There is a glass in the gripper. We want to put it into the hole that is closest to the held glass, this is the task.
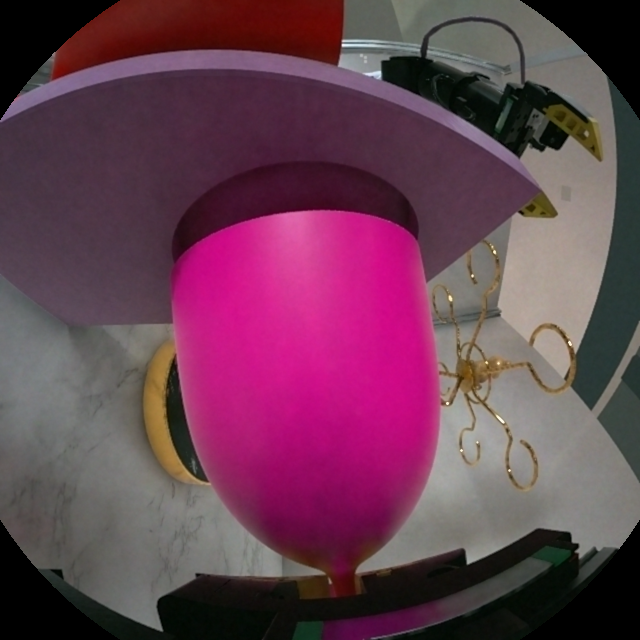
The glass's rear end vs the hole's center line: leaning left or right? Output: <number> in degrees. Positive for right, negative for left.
1
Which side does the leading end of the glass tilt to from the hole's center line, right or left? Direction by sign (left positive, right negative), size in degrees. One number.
1
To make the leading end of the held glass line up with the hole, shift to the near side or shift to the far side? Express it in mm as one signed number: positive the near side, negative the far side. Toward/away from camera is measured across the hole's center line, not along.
0.5
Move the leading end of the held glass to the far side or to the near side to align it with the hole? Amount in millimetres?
Near side, 0.5 mm
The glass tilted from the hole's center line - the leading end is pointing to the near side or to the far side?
Near side
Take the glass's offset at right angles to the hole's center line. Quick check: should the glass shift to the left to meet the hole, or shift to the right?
It should shift to the right.
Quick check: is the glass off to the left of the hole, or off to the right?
It's off to the left.
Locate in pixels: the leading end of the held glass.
(296, 279)
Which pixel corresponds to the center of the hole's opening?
(297, 262)
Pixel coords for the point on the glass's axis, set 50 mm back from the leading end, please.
(317, 427)
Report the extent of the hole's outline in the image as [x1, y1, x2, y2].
[172, 160, 417, 309]
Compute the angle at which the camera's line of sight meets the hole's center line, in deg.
58°
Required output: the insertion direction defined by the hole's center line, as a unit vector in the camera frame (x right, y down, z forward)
[-0.13, -0.94, 0.32]
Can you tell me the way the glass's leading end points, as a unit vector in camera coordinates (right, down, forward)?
[-0.14, -0.98, 0.17]
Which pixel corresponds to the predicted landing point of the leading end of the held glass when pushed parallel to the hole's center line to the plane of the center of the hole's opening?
(295, 263)
